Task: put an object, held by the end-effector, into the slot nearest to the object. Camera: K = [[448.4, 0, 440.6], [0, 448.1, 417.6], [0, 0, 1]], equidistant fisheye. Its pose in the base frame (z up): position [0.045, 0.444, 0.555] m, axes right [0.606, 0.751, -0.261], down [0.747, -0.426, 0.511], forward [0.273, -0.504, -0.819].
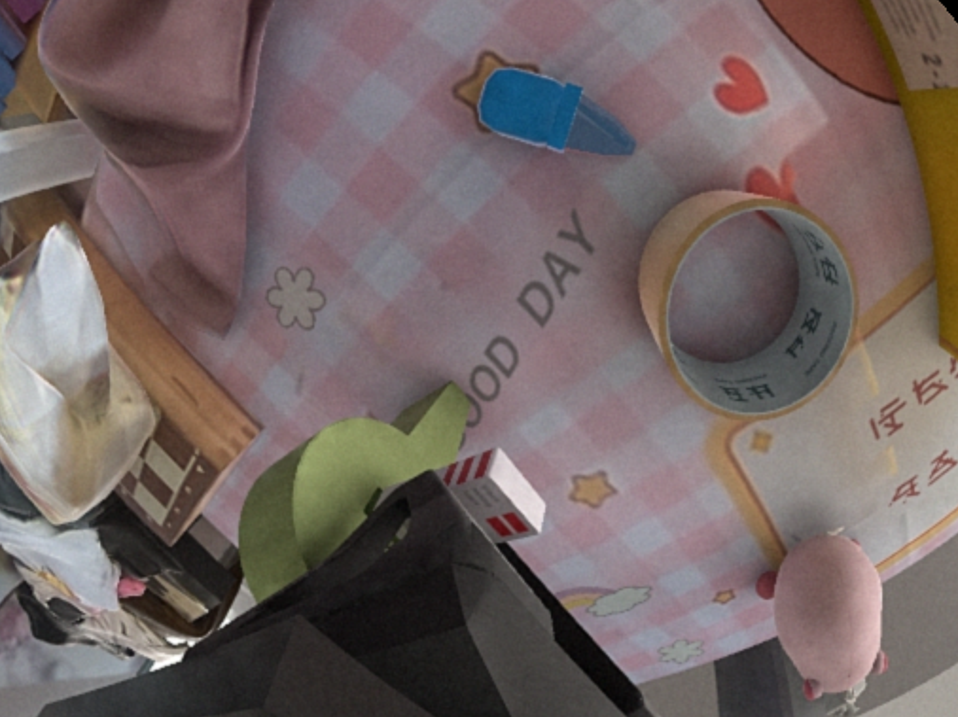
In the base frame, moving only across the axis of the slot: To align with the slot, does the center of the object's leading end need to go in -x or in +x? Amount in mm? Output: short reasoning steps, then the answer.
Move down in the image ≈ 0.1 mm, along [0.86, 0.00, 0.51]
Move away from the camera ≈ 0.4 mm, along [0.51, 0.00, -0.86]
x: 0.1 × 0.86 + 0.4 × 0.51 = 0.3 mm
Final answer: +x, 0.3 mm
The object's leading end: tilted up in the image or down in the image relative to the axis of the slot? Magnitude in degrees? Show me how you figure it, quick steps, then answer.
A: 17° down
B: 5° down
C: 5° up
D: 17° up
Leading end at (402, 524)
30 mm back along its center line: (474, 504)
If it were straight, that would be at (475, 493)
The difference has a component of 9.6 px down in the image
At about 3.47 px/mm, that's 9.6 / 3.47 = 2.8 mm
Its back end leans asin(2.8 / 30) = 5° that way, so its leading end points up in the image
Final answer: C
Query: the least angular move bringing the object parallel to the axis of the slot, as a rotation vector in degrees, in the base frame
[-8, 0, 2]
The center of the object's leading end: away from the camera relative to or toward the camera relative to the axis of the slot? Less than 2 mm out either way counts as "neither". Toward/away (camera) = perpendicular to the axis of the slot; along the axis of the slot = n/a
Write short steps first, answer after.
Leading end at (402, 524), slot at (397, 526)
Gap along the axis ≈ 2.8 mm
Pushed straight in, it lands at (396, 526)
Its miss has a component of 0.7 px toward the camera
Scale that way ≈ 1.99 px/mm
Offset = 0.7 / 1.99 = 0.4 mm
Final answer: neither
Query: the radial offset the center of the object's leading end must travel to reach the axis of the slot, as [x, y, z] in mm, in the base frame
[0.3, 0.0, -0.3]
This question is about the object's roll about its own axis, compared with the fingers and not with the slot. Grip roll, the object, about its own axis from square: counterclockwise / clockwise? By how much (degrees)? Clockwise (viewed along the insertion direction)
Counterclockwise, 5°
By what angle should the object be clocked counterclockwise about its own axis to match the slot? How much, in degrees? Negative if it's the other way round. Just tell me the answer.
-5
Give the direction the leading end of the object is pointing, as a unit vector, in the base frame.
[-0.03, -0.99, -0.13]
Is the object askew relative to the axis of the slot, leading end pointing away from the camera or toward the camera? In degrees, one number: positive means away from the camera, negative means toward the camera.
6
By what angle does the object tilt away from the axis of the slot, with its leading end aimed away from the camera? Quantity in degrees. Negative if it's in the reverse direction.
6
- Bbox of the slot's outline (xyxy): [362, 485, 428, 566]
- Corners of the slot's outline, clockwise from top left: (378, 485), (428, 539), (417, 566), (362, 511)
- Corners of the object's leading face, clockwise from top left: (383, 487), (431, 533), (421, 559), (370, 512)
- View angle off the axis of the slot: 49°
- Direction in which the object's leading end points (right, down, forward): [-0.73, 0.33, 0.60]
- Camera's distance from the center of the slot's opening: 15.0 cm
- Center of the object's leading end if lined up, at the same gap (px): (403, 524)
